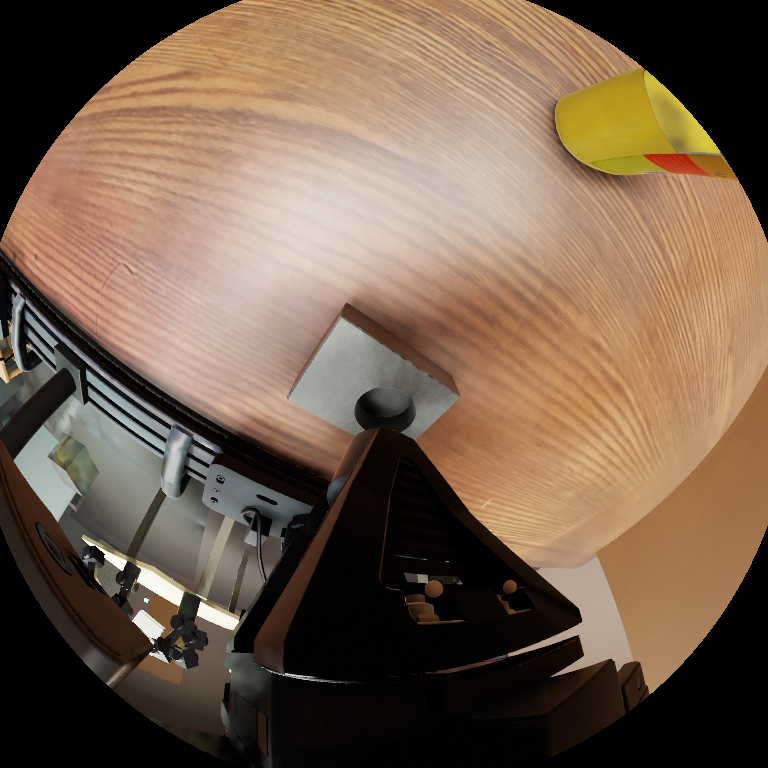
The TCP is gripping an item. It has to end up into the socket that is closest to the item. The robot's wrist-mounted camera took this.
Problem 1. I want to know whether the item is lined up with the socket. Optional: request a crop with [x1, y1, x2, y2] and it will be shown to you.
[300, 330, 490, 520]
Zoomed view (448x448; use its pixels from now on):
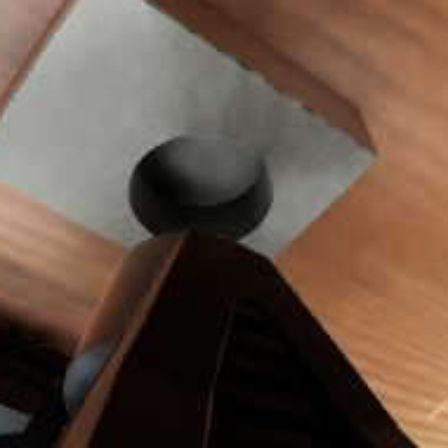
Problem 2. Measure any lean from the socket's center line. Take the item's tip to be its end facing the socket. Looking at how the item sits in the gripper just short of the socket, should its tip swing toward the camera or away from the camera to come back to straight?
Its tip should swing 8° toward the camera.
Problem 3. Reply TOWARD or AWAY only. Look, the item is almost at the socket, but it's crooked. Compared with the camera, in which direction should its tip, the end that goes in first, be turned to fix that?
TOWARD
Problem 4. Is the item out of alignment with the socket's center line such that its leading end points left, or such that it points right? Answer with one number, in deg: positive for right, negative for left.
+12
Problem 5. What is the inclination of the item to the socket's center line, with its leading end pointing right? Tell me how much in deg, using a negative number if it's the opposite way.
+12
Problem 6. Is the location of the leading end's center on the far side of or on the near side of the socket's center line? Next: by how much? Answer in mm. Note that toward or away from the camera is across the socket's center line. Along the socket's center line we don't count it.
near side, 7 mm
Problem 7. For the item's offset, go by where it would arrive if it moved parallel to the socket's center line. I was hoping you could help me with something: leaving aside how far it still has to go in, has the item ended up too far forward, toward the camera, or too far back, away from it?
forward
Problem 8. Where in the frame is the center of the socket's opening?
[201, 195]
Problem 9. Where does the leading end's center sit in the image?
[200, 309]
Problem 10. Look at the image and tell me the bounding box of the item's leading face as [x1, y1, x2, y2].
[111, 231, 295, 374]
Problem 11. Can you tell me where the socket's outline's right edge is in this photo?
[273, 193]
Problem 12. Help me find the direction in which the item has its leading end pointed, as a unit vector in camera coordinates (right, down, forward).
[0.20, -0.41, 0.89]
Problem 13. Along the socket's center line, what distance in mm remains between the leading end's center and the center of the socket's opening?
41 mm
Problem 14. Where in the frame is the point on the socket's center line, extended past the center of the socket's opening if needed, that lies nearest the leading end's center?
[204, 334]
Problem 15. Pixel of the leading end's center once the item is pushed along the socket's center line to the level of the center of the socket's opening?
[198, 170]
